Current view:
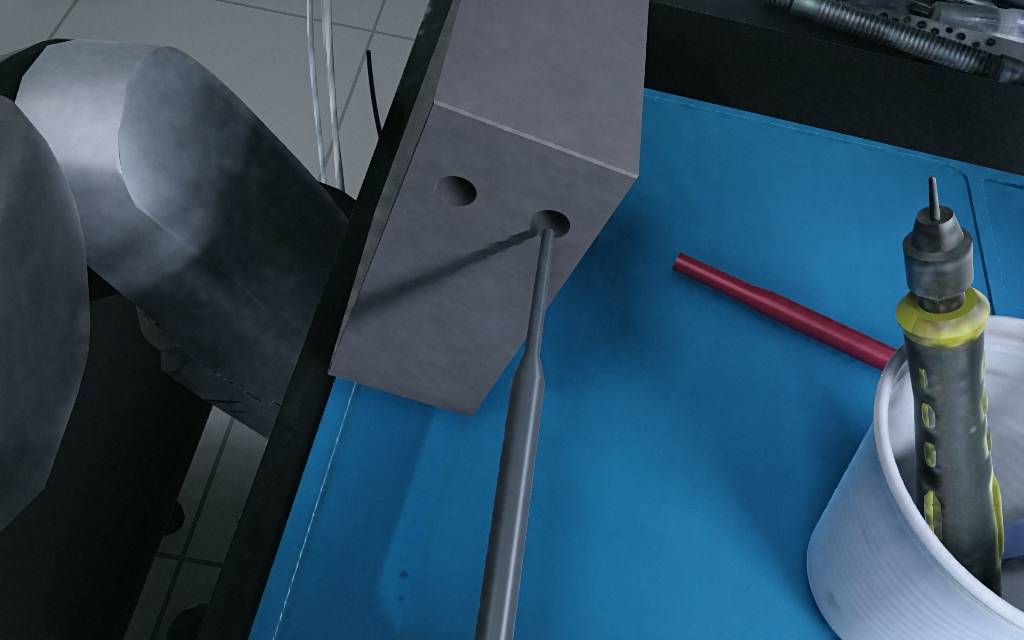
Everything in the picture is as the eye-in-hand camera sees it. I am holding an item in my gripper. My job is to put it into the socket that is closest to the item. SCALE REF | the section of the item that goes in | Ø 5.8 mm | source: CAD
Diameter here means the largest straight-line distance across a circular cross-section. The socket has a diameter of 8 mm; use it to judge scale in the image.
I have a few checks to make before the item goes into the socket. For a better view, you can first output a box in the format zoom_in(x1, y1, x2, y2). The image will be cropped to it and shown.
zoom_in(450, 160, 620, 330)
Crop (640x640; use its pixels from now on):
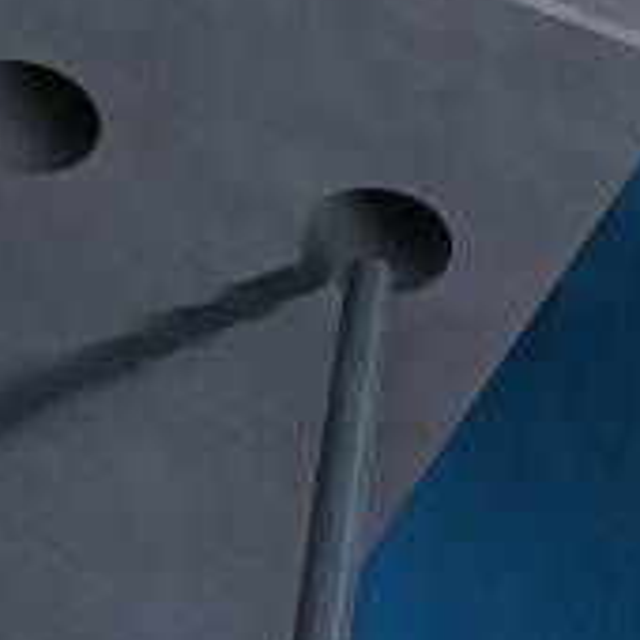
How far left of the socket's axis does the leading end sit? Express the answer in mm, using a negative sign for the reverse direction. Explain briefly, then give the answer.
Leading end at (370, 272), socket at (375, 242)
Gap along the axis ≈ 1.9 mm
Pushed straight in, it lands at (373, 245)
Its miss has a component of 1.6 px left
Scale that way ≈ 19.37 px/mm
Offset = 1.6 / 19.37 = 0.1 mm
So: 0.1
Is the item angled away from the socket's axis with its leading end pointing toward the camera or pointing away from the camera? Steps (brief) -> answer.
If it were straight, the item would be seen about 47° from end-on
It's seen about 52° from end-on
Its rear end leans 52 - 47 = 5° away from the camera, so its leading end points toward the camera
So: toward
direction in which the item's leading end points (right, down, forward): [0.13, -0.83, 0.54]
